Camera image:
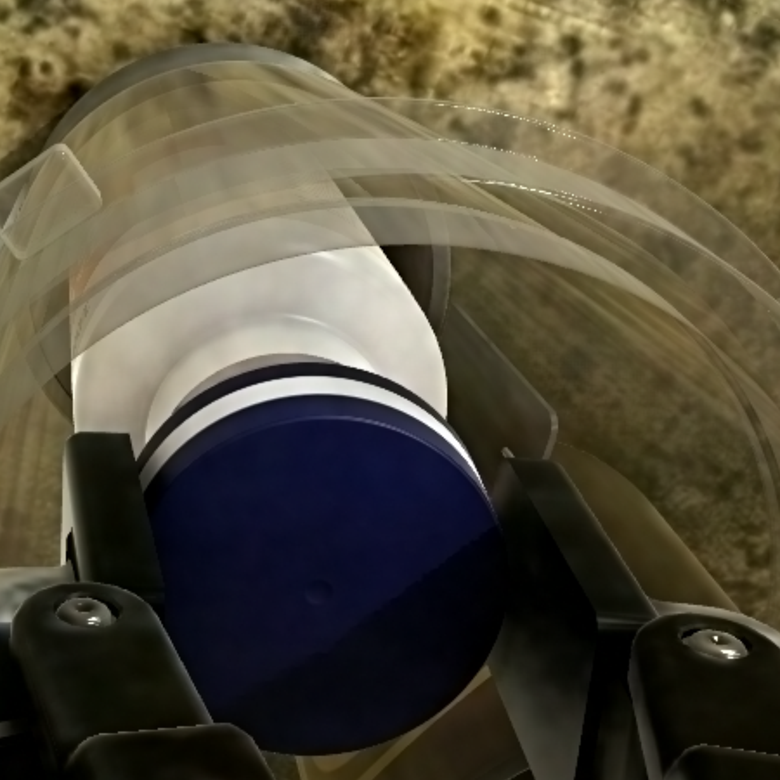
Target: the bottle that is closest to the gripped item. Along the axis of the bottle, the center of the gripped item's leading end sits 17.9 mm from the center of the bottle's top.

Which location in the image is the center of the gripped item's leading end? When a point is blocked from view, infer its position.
[299, 531]
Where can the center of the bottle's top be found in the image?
[281, 475]
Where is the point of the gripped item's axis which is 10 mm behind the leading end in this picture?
[313, 576]
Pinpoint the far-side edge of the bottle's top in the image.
[318, 588]
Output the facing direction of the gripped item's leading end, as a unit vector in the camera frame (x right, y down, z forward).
[0.00, -0.29, 0.96]
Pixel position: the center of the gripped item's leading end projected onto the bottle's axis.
[304, 544]
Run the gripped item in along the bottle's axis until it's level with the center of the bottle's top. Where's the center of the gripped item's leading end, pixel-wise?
[277, 463]
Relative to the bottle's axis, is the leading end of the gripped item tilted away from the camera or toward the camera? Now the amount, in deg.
0°
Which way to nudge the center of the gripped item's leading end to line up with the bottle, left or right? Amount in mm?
0.0 mm
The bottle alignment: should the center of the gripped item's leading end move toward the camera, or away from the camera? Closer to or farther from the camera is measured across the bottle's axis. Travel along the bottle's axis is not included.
Away
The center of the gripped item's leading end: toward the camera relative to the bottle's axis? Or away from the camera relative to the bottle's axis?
Toward
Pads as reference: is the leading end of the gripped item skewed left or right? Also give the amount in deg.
Right, 1°
